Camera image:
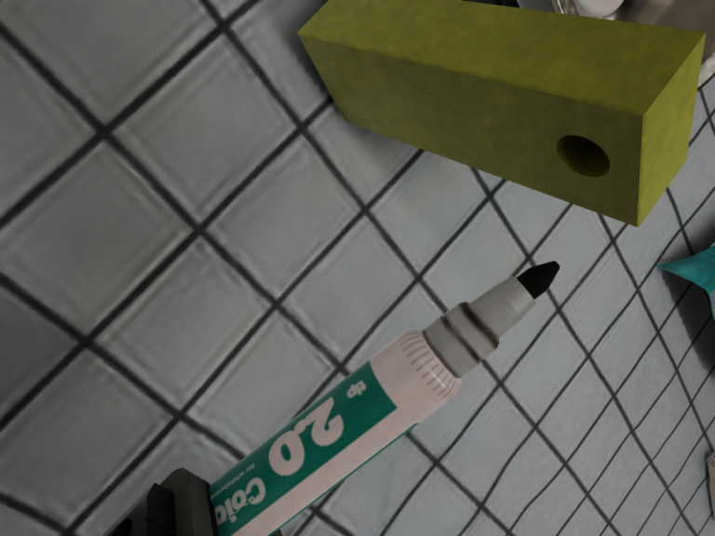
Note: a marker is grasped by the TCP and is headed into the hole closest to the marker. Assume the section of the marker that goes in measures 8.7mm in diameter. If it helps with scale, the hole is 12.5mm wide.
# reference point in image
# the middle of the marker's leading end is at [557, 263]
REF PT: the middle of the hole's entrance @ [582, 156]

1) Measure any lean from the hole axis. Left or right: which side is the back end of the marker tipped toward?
Left
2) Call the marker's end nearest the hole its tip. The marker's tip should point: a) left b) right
a
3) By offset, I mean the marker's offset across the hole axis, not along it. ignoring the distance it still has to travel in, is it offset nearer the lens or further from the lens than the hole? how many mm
nearer the lens, 6 mm
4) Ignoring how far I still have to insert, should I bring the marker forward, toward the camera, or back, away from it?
I should bring it back.
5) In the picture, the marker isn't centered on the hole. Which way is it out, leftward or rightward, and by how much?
Rightward, 9 mm
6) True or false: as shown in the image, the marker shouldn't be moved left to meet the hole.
False
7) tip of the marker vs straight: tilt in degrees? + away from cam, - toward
-17°
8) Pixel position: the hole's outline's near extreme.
[592, 141]
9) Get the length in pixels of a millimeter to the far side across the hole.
2.8
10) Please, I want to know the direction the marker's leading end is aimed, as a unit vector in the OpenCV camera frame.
[0.76, -0.63, -0.14]
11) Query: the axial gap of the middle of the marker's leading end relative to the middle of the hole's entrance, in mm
27 mm
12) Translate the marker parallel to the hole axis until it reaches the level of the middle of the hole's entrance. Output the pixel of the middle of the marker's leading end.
[631, 163]
